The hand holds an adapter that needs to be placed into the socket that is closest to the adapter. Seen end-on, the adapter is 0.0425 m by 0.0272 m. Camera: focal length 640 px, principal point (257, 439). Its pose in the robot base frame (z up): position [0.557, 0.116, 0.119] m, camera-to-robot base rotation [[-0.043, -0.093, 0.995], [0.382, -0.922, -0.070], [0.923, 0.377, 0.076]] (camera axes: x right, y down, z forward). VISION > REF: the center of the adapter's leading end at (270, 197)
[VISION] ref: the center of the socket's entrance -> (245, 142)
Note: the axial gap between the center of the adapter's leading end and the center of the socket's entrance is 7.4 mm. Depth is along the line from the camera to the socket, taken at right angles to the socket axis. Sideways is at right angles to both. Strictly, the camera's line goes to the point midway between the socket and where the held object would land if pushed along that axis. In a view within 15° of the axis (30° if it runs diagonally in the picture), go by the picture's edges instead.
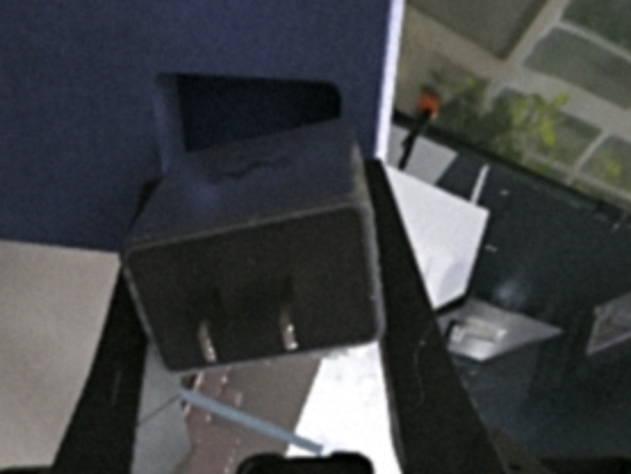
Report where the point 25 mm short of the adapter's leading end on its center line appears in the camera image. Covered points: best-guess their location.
(263, 237)

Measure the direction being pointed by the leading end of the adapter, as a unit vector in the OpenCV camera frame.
[0.07, -0.62, 0.78]

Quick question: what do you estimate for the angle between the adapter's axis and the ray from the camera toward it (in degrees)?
18.1

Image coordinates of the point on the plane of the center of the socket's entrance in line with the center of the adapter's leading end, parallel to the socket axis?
(277, 182)

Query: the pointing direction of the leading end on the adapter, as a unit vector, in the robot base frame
[0.83, 0.55, -0.11]

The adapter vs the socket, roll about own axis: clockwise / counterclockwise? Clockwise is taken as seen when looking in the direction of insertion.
Counterclockwise

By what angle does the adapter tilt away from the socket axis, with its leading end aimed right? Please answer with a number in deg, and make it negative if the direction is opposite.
-4.6

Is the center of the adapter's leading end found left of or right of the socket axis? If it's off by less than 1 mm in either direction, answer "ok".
Right

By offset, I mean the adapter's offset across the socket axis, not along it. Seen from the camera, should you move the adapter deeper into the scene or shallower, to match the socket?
Shallower

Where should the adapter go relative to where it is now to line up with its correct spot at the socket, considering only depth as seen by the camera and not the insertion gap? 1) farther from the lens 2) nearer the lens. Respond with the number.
2

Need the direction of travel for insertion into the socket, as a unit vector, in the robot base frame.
[0.70, 0.72, 0.00]

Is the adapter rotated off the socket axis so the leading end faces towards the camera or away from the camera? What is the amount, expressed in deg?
13.2 degrees away

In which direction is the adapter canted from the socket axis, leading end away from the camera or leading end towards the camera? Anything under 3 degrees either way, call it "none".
Away

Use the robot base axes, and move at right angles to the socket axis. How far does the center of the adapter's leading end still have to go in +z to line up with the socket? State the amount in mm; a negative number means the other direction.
-10

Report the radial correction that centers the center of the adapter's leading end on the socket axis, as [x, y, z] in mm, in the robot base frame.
[-4.2, 4.1, -10.0]
